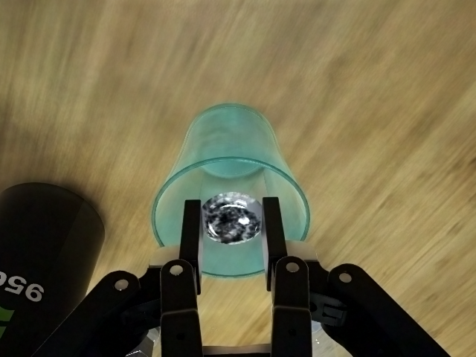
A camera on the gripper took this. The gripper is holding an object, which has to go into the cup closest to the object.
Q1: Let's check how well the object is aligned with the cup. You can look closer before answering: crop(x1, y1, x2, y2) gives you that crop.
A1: crop(70, 67, 360, 357)
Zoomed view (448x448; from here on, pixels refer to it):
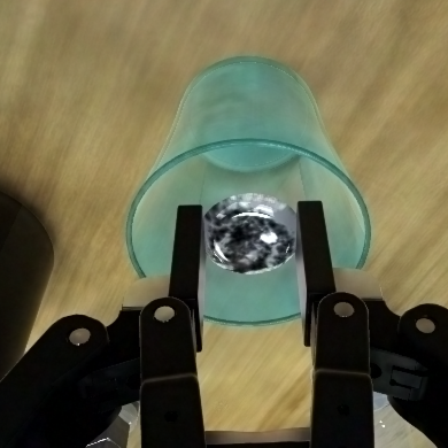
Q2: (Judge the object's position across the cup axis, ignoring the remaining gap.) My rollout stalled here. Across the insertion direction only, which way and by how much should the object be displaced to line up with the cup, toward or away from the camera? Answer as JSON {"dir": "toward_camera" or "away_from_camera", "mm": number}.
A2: {"dir": "away_from_camera", "mm": 10.9}
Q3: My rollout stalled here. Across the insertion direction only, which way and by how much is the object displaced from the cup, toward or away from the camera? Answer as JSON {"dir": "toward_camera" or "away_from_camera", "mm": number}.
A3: {"dir": "toward_camera", "mm": 10.9}
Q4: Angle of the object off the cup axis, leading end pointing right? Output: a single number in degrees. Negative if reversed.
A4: -1.0
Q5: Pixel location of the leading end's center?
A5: (250, 234)
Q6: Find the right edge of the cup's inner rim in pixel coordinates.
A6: (365, 242)
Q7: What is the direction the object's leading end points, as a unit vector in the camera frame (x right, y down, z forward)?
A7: [-0.03, -0.57, 0.82]
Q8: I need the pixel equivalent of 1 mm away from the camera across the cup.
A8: 2.4
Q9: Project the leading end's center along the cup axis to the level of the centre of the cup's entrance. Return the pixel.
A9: (250, 217)
